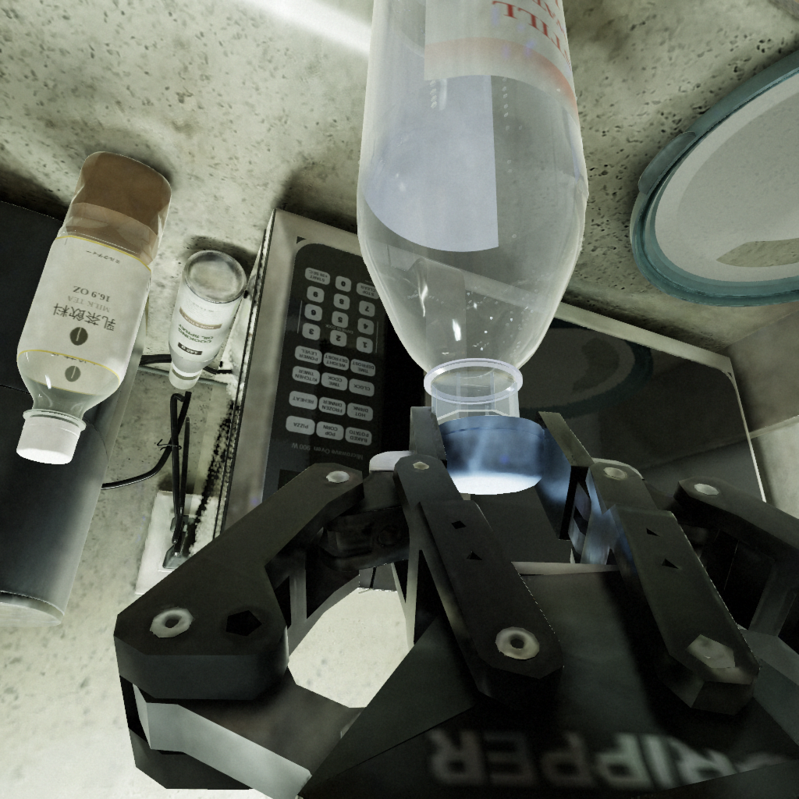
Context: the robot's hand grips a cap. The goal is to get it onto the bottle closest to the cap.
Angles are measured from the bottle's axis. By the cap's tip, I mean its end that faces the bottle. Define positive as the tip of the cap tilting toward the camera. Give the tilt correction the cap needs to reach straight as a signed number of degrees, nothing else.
-3
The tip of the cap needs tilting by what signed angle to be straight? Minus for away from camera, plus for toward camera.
-3°
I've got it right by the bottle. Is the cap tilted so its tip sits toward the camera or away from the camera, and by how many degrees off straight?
Tip toward the camera, 3°
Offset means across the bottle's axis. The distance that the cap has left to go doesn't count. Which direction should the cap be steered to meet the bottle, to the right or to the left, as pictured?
It should be steered to the left.
